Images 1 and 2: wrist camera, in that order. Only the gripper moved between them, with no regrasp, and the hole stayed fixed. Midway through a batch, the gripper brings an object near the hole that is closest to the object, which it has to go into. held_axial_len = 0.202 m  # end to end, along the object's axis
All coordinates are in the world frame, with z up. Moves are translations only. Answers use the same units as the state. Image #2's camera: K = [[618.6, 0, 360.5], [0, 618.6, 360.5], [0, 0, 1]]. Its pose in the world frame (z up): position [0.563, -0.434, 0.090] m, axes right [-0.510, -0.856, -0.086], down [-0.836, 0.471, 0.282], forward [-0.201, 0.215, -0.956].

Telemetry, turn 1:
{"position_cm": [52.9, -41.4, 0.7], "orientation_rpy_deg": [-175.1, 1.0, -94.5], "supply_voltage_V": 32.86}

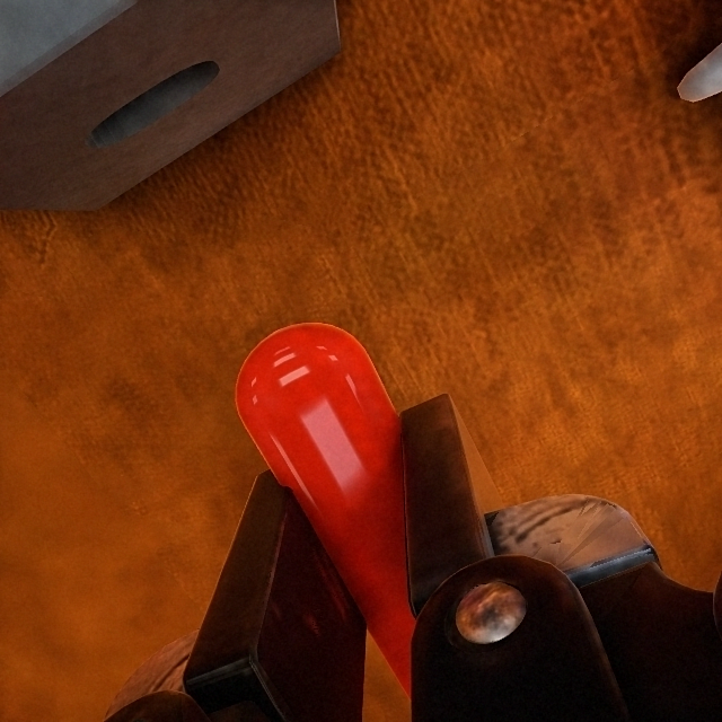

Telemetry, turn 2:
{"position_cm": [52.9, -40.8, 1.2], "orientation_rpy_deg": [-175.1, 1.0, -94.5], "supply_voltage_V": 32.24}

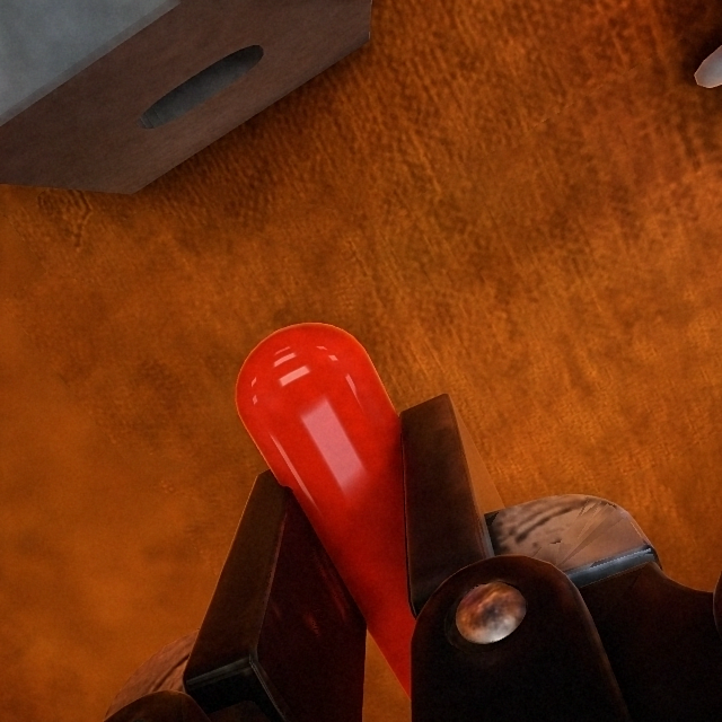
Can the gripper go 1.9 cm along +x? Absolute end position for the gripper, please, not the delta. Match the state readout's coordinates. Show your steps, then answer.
Now at [52.9, -40.8, 1.2]
Move by [1.9, 0.0, 0.0]
x: 52.9 + 1.9 = 54.8
y: -40.8 + 0.0 = -40.8
z: 1.2 + 0.0 = 1.2
Answer: [54.8, -40.8, 1.2]

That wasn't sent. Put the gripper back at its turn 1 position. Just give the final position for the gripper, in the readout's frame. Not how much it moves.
[52.9, -41.4, 0.7]

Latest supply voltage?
32.24 V
